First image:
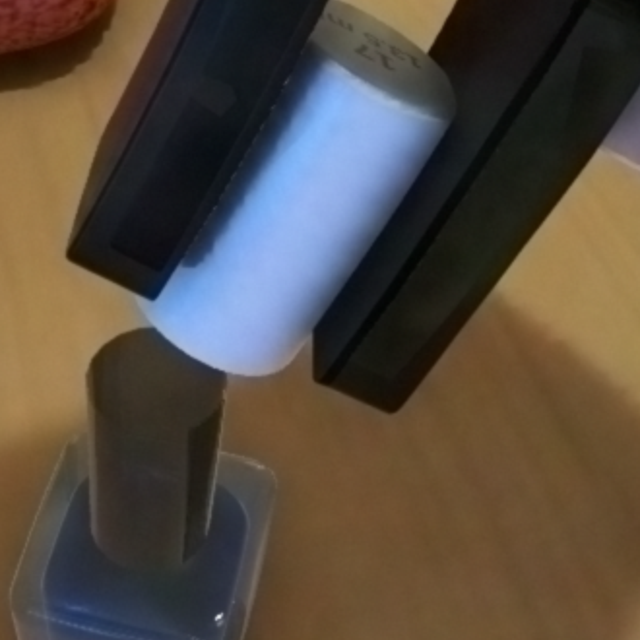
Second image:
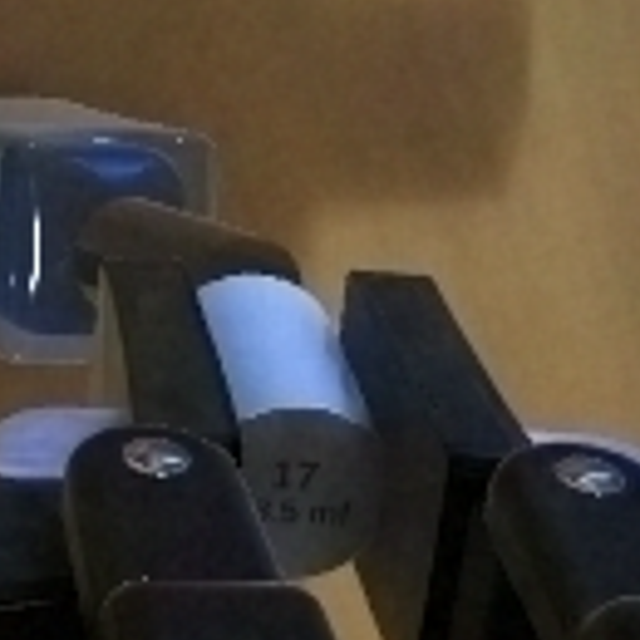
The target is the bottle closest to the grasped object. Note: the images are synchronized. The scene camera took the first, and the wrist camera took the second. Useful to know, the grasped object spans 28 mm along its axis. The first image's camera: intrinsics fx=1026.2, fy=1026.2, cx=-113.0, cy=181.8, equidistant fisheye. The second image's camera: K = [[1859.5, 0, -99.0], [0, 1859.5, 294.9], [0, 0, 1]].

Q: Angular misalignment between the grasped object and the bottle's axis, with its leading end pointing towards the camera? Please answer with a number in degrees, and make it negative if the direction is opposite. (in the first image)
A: 8
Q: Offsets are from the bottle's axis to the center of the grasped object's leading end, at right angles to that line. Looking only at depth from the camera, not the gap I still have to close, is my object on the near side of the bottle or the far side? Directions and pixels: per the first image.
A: It's on the far side.
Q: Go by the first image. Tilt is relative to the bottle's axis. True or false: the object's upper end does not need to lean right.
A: true
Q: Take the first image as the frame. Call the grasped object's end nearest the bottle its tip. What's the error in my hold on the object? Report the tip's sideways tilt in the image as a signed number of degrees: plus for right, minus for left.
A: -25°
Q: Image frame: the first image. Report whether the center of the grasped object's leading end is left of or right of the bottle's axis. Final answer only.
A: Right
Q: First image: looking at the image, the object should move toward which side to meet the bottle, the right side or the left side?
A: the left side
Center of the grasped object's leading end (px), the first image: [214, 303]
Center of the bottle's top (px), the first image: [156, 378]
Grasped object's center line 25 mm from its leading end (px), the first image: [356, 72]
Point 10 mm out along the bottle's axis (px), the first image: [158, 303]
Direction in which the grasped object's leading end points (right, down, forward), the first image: [-0.28, 0.76, 0.58]
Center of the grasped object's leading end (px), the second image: [245, 356]
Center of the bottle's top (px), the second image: [247, 301]
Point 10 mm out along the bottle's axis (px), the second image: [305, 323]
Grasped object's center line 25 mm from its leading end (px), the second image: [287, 482]
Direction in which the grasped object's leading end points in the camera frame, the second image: [0.03, -0.39, 0.92]
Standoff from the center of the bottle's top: 0.70 cm
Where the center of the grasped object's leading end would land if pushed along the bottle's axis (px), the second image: [206, 340]
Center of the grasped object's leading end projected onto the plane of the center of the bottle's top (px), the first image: [210, 355]
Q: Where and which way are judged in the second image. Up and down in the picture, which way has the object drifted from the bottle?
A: Down
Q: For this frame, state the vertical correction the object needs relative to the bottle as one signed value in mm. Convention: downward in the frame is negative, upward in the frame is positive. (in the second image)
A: +5.1 mm
